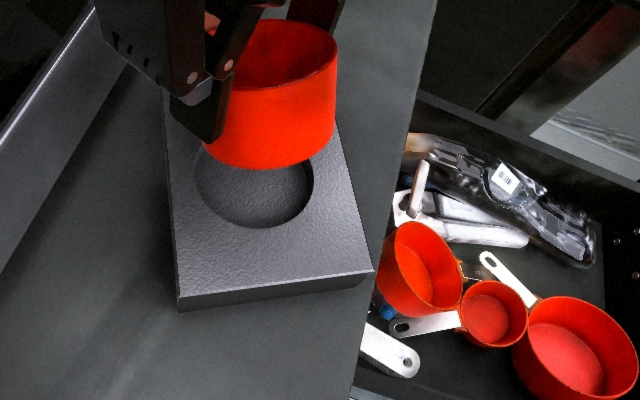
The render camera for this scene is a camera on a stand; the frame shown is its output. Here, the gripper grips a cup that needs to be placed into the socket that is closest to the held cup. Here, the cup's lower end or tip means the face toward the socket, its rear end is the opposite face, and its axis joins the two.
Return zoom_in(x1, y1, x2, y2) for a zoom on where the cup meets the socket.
zoom_in(120, 0, 380, 260)
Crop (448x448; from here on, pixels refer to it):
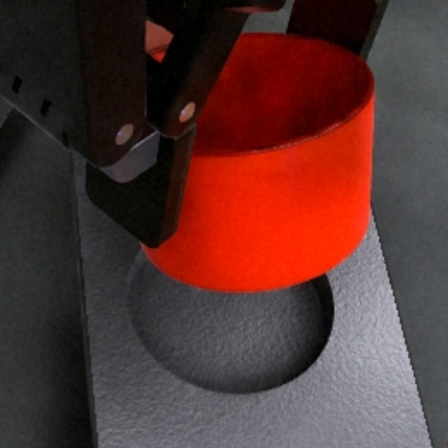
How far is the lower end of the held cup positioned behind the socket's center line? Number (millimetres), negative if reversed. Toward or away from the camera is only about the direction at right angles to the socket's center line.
0.6
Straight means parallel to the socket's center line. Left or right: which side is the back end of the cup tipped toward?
Left
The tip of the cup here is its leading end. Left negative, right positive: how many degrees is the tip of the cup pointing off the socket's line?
21°
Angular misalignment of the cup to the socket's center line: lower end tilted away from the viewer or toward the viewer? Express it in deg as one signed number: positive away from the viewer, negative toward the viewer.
-19
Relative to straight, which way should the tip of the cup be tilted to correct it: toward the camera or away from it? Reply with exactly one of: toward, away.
away
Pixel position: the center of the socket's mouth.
[233, 297]
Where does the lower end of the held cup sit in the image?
[256, 226]
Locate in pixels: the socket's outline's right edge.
[332, 328]
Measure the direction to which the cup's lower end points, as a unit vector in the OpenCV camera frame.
[0.04, 0.74, 0.67]
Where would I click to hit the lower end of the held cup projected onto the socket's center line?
[255, 227]
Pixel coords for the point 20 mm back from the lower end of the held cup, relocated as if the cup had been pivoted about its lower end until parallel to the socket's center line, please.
[270, 181]
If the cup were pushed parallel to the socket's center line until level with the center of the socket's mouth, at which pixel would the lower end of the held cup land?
[234, 295]
